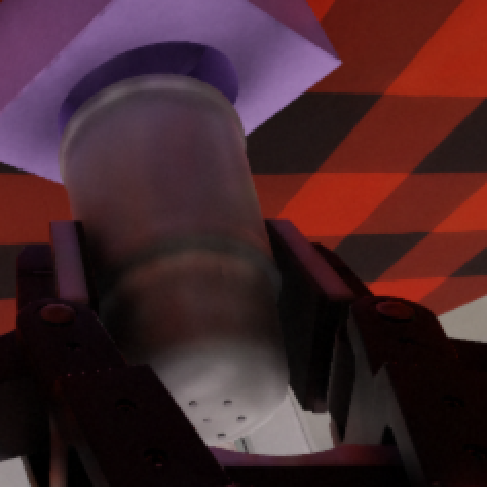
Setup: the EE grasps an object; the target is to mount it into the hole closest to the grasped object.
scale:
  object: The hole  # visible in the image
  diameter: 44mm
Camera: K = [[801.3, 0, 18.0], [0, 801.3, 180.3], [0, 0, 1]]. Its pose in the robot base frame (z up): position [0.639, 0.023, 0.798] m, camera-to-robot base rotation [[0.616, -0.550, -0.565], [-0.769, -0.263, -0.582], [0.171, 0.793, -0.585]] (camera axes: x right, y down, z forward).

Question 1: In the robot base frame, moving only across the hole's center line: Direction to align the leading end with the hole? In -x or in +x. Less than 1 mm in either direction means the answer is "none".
+x
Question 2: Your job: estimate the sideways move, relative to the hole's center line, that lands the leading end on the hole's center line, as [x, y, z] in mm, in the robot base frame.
[4.2, 1.9, 0.0]
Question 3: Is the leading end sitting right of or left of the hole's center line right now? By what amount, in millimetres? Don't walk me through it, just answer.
Left, 2.6 mm
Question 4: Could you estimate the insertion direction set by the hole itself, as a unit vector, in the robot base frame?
[0.00, 0.00, -1.00]
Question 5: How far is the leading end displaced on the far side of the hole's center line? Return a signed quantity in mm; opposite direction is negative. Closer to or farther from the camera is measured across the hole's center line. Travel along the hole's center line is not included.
3.8
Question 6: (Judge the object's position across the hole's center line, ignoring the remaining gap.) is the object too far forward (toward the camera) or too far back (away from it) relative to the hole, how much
too far back, 3.8 mm
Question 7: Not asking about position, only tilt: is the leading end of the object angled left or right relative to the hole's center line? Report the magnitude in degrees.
Right, 4°
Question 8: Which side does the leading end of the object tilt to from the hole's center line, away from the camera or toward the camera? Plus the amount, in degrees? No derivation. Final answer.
Away, 16°
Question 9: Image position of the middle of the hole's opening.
(147, 110)
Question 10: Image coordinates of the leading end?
(149, 149)
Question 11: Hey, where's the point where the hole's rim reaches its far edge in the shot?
(164, 160)
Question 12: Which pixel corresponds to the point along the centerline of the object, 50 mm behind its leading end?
(185, 314)
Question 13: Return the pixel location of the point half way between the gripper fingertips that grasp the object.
(166, 256)
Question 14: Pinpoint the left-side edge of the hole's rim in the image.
(60, 141)
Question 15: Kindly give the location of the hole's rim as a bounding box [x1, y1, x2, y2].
[56, 41, 238, 168]
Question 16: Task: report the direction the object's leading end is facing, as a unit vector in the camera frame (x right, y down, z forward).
[-0.01, -0.64, 0.76]
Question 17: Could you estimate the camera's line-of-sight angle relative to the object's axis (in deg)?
39°
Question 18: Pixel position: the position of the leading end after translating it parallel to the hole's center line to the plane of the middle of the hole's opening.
(140, 123)
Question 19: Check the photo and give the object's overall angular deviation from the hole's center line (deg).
16°
